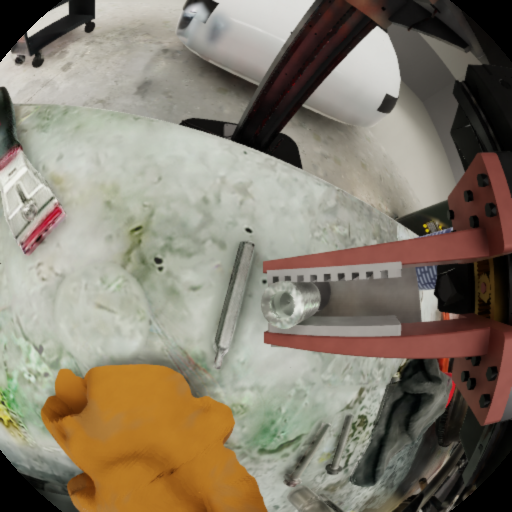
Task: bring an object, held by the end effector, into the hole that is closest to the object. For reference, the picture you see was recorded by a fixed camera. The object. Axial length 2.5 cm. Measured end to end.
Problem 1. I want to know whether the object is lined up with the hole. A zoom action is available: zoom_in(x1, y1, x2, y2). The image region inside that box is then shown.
zoom_in(230, 210, 380, 360)
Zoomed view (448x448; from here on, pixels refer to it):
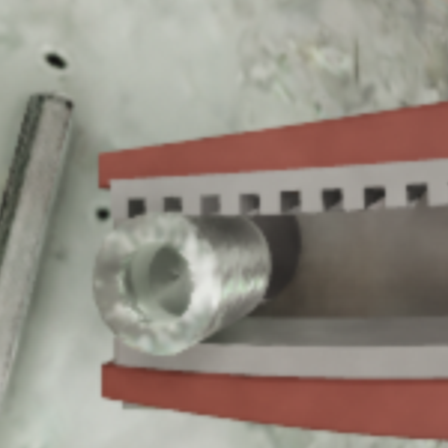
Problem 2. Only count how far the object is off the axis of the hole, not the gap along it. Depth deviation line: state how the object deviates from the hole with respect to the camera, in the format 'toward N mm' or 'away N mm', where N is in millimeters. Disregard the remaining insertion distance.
toward 3.0 mm
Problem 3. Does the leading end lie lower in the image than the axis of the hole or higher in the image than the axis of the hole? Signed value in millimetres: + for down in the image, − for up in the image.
3.3
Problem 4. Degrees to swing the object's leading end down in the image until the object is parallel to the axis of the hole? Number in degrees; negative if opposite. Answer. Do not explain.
5
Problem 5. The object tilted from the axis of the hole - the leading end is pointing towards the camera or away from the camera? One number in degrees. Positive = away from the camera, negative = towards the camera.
8
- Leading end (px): (224, 265)
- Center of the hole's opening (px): (249, 244)
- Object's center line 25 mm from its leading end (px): (156, 284)
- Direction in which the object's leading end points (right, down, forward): [0.46, 0.11, 0.88]
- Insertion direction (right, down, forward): [0.57, 0.19, 0.80]
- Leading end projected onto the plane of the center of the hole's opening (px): (265, 267)
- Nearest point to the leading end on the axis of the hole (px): (206, 238)
